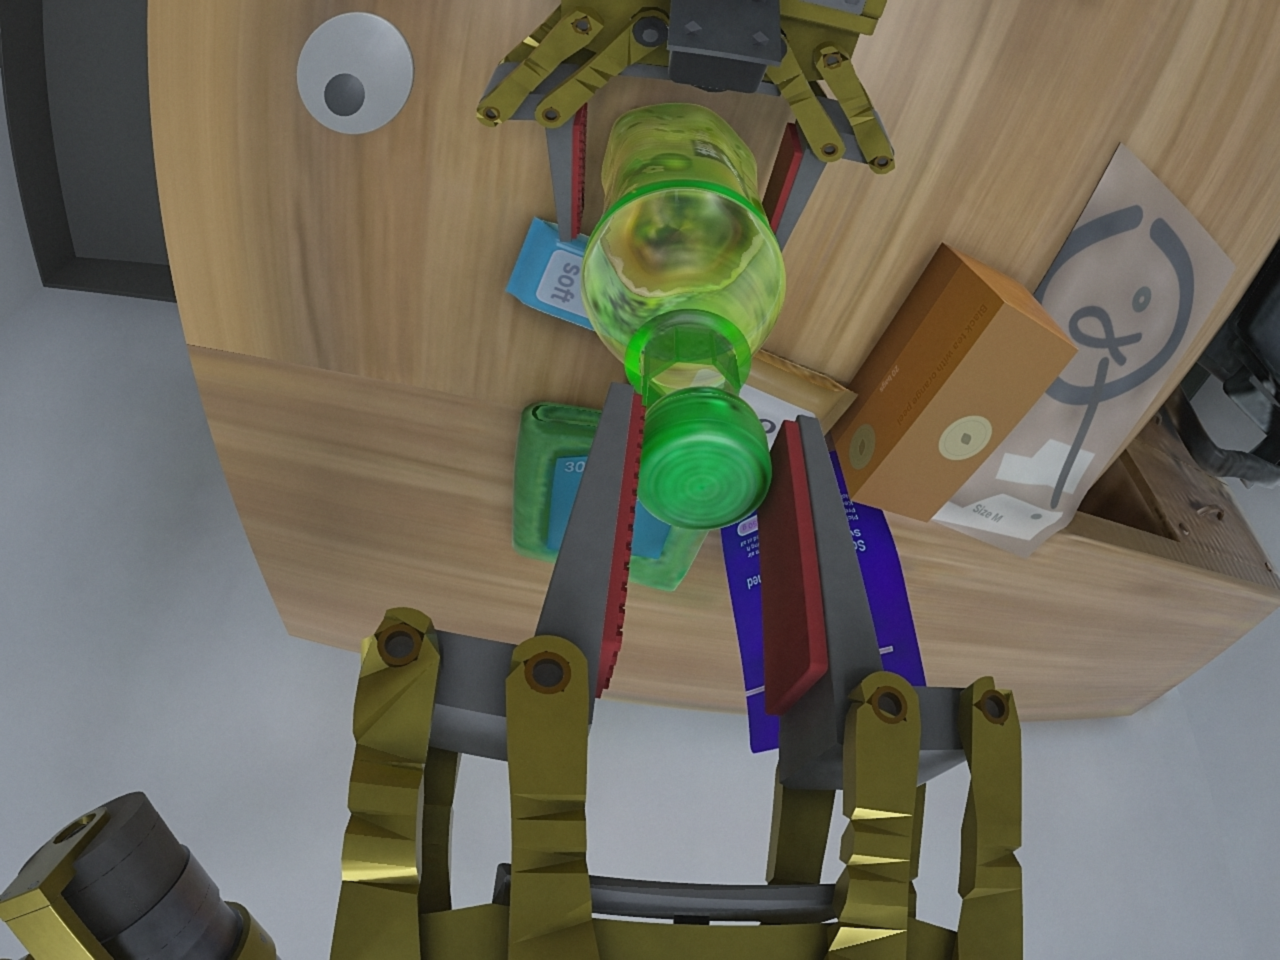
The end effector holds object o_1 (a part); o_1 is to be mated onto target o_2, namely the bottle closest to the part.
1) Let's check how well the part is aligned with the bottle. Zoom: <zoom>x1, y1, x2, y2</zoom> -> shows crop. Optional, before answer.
<zoom>610, 290, 830, 510</zoom>
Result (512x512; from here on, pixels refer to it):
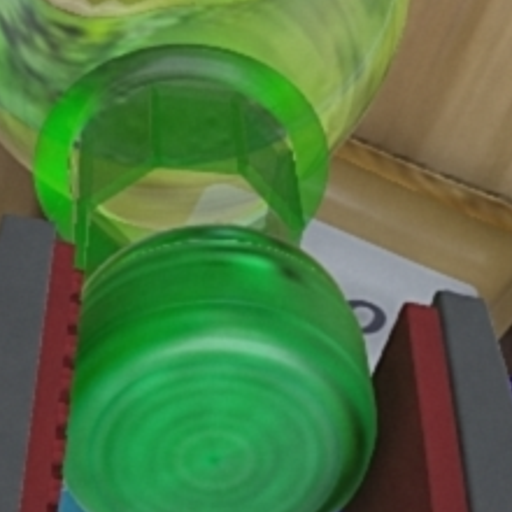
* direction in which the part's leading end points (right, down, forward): [0.05, -0.67, 0.74]
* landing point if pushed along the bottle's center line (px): x=206, y=278
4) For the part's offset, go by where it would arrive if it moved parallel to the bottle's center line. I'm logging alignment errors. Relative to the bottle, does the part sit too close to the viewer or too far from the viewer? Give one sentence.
It sits too far from the viewer.
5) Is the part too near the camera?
No
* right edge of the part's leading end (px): x=352, y=336
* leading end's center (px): x=210, y=341
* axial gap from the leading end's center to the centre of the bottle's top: 9.8 mm
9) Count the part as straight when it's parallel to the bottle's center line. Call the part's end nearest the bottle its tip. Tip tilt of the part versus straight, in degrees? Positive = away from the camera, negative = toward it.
+4.5°
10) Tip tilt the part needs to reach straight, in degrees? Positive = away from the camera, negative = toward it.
-4.5°
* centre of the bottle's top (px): x=185, y=251
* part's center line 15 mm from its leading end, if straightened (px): x=217, y=453
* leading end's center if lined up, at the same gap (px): x=189, y=314
